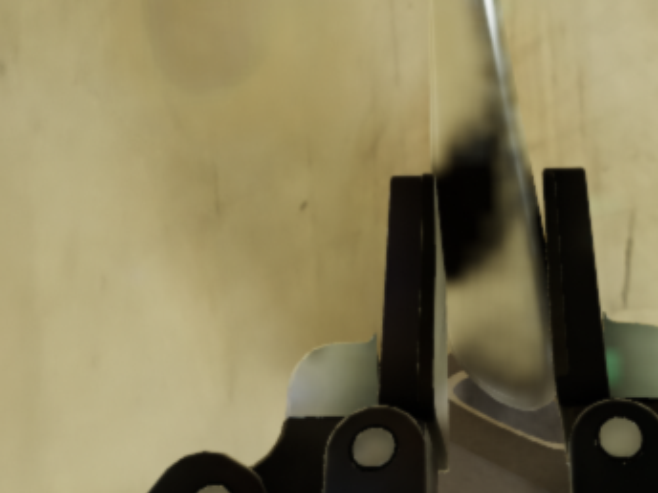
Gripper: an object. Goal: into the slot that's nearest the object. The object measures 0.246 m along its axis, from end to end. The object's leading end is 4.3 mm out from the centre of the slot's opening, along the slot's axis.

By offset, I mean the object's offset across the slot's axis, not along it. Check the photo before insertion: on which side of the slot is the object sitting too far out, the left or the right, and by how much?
The left, 2 mm
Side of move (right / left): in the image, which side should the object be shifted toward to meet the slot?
Right
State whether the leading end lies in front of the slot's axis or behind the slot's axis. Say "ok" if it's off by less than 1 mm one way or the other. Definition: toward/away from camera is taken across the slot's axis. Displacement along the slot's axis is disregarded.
In front
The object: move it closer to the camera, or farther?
Farther
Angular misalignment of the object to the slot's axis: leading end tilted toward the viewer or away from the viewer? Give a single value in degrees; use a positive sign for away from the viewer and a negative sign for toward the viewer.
+14
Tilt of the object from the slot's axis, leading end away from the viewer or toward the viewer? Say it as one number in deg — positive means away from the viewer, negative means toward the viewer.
+14
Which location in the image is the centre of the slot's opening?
(518, 407)
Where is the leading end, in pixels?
(504, 393)
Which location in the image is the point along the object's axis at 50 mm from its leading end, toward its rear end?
(477, 148)
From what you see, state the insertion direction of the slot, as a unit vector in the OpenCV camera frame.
[0.10, 0.95, 0.30]
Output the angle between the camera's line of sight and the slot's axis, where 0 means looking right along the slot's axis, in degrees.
55 deg
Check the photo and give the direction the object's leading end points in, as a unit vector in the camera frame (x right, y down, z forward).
[0.09, 0.85, 0.52]
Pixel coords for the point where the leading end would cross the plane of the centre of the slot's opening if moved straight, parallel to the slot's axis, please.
(506, 415)
